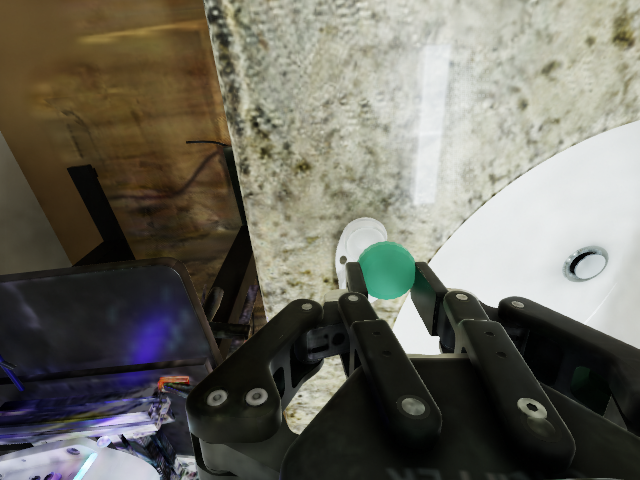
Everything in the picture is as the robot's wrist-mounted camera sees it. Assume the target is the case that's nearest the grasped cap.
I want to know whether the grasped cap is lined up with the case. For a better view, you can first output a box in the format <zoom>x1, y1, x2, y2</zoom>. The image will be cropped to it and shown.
<zoom>310, 180, 450, 320</zoom>
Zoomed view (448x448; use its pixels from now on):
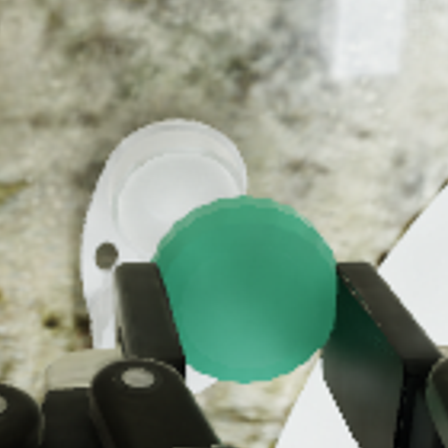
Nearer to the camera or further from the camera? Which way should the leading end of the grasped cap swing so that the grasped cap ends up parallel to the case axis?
Nearer
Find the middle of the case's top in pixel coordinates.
(178, 207)
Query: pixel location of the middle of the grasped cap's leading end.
(240, 283)
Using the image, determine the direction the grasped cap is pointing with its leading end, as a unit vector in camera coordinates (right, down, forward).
[0.07, -0.31, 0.95]
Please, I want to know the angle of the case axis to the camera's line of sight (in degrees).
30°
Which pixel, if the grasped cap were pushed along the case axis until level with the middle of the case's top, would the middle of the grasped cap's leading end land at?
(211, 199)
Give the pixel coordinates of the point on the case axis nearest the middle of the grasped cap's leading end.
(202, 291)
